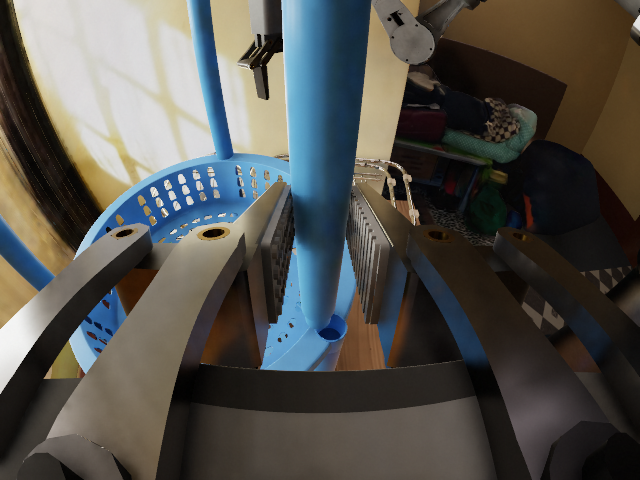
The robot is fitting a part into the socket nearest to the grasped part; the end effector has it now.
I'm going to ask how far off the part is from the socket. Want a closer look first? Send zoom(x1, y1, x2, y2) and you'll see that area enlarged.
zoom(270, 270, 370, 370)
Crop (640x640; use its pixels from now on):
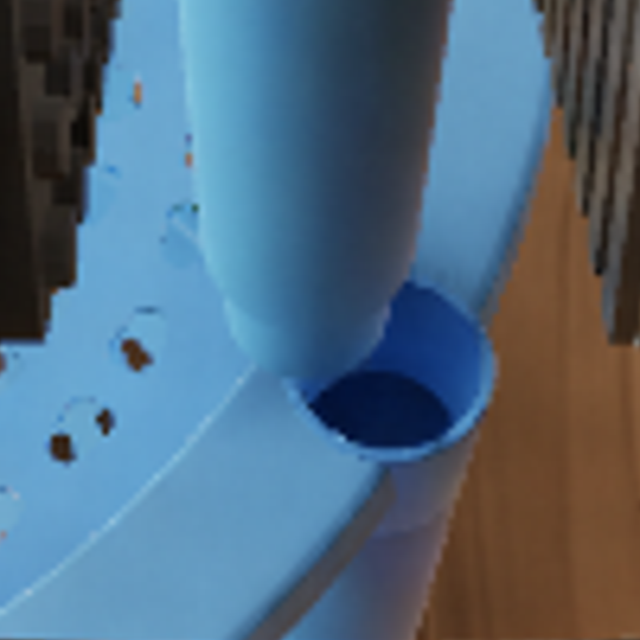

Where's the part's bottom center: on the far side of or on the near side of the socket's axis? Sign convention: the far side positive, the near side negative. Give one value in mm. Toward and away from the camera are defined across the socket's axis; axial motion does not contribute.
4.9

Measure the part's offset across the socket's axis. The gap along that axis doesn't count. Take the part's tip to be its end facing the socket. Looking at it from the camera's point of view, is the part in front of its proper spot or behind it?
behind

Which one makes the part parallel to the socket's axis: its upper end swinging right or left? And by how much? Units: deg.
0.1° left

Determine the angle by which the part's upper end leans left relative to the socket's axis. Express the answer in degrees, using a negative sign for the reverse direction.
-0.1

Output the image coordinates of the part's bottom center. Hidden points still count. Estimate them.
(307, 308)

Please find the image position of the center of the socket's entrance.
(389, 364)

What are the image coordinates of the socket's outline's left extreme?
(297, 357)

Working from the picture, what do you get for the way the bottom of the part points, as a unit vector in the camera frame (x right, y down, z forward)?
[-0.02, 0.64, 0.77]

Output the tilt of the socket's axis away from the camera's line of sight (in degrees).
21.9

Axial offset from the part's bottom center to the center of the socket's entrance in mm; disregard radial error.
2.1 mm

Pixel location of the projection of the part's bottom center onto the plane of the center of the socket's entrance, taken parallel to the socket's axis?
(307, 316)
